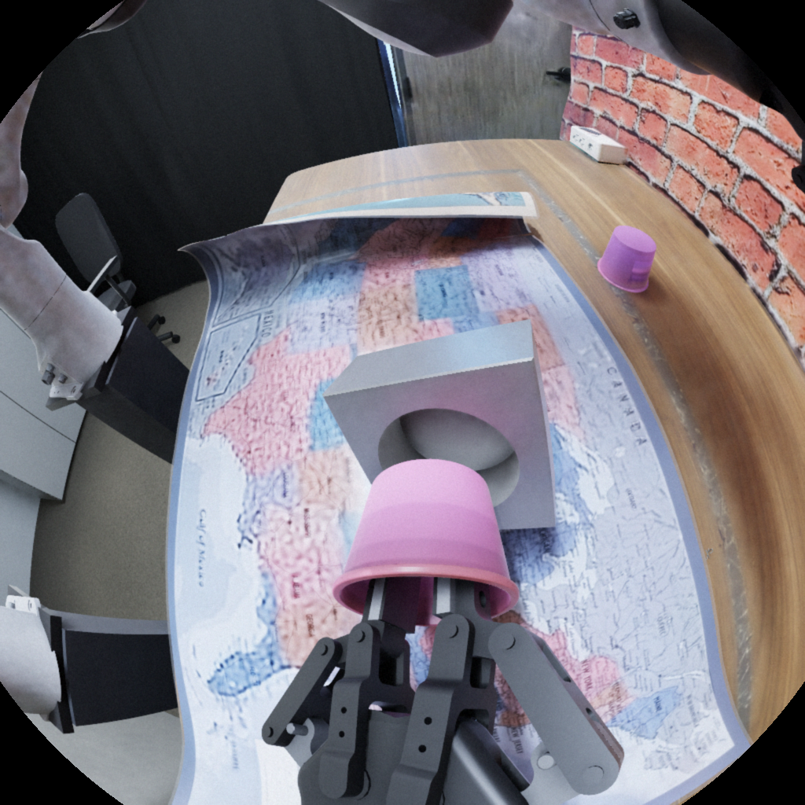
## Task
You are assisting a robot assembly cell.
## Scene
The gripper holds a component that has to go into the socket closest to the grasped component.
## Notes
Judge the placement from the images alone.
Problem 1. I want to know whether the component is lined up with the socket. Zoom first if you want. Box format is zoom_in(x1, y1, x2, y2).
zoom_in(300, 380, 620, 700)
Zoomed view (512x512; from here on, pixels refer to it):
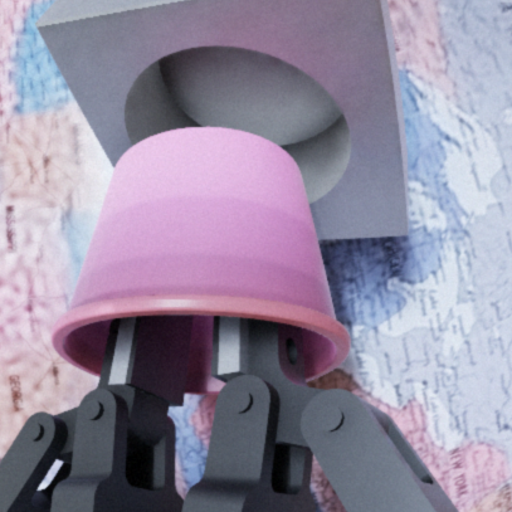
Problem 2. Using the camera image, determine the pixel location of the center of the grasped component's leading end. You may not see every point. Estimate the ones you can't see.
(207, 188)
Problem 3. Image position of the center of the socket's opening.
(233, 142)
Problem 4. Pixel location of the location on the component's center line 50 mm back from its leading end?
(200, 351)
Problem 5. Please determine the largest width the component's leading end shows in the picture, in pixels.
190 px
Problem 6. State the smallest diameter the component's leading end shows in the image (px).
109 px
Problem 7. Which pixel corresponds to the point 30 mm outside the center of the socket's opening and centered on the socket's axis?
(207, 225)
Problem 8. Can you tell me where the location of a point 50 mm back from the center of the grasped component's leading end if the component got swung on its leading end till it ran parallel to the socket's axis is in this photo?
(153, 339)
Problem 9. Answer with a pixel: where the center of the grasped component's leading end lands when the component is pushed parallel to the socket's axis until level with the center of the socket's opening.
(213, 170)
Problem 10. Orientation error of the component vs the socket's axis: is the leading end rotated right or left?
left
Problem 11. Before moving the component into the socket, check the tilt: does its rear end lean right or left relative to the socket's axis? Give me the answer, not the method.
right
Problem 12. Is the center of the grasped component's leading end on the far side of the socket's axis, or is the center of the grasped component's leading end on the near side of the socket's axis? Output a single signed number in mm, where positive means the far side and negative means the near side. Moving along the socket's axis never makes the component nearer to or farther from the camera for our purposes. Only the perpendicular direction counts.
14.8
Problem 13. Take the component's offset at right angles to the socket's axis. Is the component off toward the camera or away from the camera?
away from the camera
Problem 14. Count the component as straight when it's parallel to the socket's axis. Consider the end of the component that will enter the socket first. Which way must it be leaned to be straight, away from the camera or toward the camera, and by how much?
Away from the camera, 2°
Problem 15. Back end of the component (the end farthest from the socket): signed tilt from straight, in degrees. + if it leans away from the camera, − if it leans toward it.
2°
